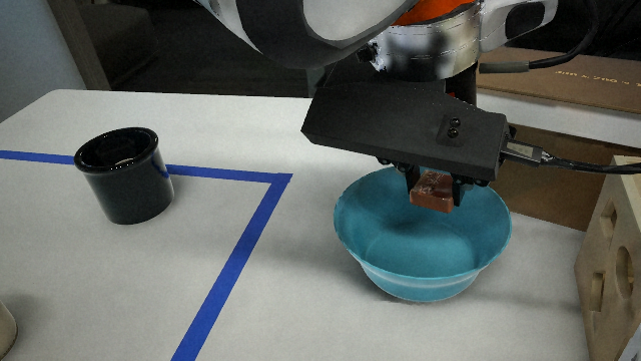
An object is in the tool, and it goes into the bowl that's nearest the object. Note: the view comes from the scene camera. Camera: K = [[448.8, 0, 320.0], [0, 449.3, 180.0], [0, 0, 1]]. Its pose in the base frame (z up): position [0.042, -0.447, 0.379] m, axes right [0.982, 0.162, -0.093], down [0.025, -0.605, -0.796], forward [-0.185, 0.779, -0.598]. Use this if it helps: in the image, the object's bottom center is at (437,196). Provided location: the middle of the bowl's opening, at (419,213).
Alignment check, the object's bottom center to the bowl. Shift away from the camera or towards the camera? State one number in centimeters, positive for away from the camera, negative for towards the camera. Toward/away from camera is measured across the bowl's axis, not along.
-2.6
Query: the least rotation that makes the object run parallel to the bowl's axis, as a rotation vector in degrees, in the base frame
[-1, 1, 0]
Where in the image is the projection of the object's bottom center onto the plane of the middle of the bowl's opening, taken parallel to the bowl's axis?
(436,198)
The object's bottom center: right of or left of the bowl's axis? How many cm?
Right, 1.7 cm
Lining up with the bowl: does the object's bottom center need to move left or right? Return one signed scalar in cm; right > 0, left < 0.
-1.7
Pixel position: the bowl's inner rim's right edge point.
(509,220)
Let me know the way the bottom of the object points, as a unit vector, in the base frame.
[0.02, 0.01, -1.00]
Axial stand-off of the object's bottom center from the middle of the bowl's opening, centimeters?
0.3 cm
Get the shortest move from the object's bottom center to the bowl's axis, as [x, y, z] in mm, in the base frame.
[-18.3, -24.5, 0.0]
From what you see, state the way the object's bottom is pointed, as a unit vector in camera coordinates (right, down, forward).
[0.11, 0.79, 0.60]
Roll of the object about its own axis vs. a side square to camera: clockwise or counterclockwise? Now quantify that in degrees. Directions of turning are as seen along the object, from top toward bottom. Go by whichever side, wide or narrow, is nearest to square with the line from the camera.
Clockwise, 17°
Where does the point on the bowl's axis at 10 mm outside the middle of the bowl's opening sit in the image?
(419,205)
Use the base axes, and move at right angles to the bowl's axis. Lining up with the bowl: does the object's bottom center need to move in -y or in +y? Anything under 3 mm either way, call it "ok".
-y
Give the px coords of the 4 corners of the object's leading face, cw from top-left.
(424,179), (464,188), (450,215), (408,204)
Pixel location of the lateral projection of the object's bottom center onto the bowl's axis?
(419,211)
